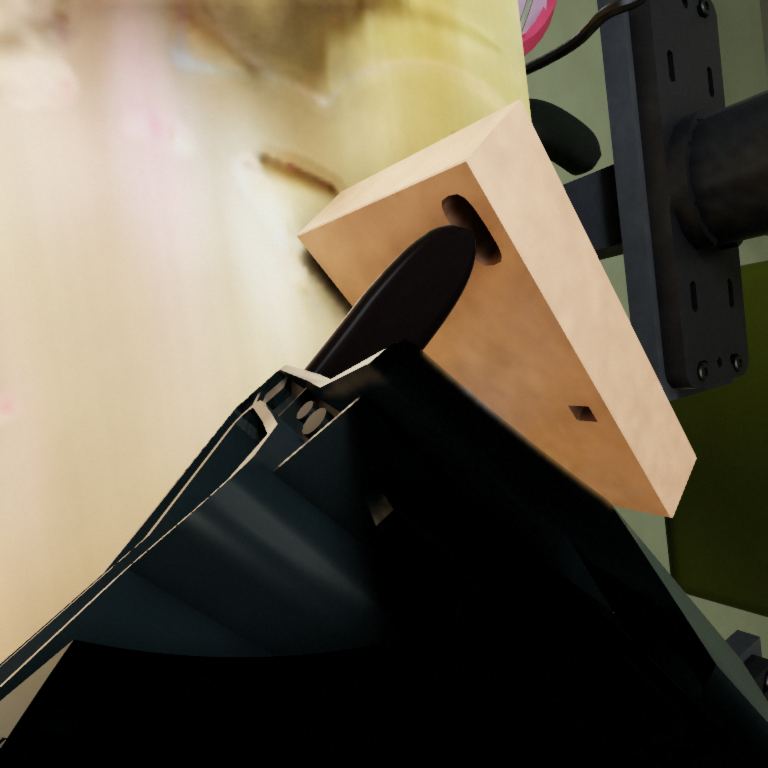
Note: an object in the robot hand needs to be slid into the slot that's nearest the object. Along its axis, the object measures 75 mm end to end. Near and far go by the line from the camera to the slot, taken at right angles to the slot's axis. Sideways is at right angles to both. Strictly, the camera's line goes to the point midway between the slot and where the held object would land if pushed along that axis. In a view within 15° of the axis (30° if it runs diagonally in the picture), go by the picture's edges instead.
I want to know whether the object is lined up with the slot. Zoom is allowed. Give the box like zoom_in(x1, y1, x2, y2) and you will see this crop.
zoom_in(230, 40, 590, 400)
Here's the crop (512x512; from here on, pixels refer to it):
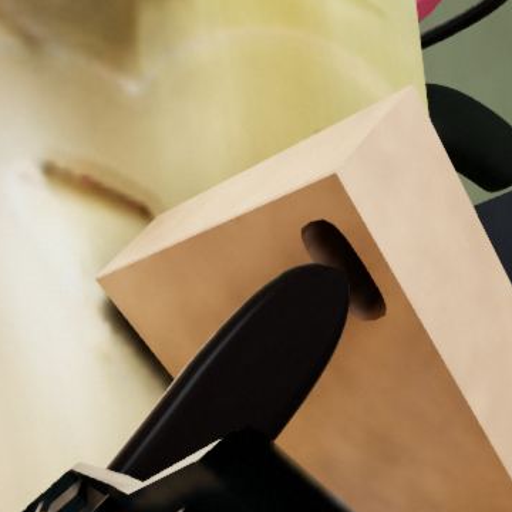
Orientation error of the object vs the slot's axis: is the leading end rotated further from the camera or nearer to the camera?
nearer
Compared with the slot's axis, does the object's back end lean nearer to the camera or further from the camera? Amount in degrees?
9° further
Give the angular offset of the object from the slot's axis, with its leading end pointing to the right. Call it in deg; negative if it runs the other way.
+1
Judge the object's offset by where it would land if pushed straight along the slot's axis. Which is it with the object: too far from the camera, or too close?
Too close to the camera, 5.5 mm.
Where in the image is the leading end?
[335, 275]
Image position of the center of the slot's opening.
[343, 272]
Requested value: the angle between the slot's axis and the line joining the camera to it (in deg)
48
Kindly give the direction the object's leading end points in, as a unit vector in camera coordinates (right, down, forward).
[0.61, -0.75, 0.26]
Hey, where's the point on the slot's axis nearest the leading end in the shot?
[322, 299]
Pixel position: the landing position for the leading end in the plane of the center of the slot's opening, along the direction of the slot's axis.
[357, 248]
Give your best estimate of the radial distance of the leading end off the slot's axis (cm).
0.55
